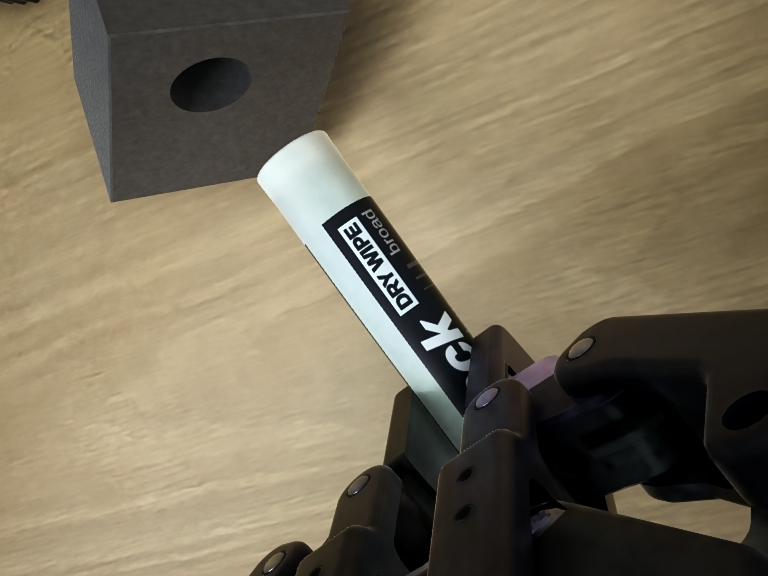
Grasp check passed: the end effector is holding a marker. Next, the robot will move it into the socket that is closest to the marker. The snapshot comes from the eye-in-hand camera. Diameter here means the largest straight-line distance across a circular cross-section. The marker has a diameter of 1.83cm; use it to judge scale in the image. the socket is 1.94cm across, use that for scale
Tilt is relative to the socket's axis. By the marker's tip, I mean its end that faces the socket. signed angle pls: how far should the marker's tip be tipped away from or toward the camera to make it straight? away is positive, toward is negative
+13°
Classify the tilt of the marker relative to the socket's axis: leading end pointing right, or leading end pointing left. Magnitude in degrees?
left, 15°
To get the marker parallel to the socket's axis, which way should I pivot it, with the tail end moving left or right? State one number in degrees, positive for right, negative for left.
-15
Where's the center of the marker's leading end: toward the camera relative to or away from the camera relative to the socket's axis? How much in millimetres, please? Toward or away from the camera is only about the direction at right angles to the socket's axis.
toward, 3.7 mm
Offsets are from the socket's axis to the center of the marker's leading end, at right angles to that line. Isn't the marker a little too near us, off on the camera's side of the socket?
Yes
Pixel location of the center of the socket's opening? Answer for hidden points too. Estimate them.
(211, 85)
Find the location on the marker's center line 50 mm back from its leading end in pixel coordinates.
(426, 342)
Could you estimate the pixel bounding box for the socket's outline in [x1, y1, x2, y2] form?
[170, 57, 252, 112]
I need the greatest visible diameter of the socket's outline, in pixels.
84 px
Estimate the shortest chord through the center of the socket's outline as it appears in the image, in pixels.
51 px
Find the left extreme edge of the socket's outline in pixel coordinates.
(171, 99)
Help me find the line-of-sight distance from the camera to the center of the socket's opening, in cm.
21.4 cm
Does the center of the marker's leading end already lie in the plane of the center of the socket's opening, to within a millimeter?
no
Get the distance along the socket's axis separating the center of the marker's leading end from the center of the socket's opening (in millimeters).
26.6 mm
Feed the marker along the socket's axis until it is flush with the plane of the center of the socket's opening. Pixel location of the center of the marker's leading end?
(254, 60)
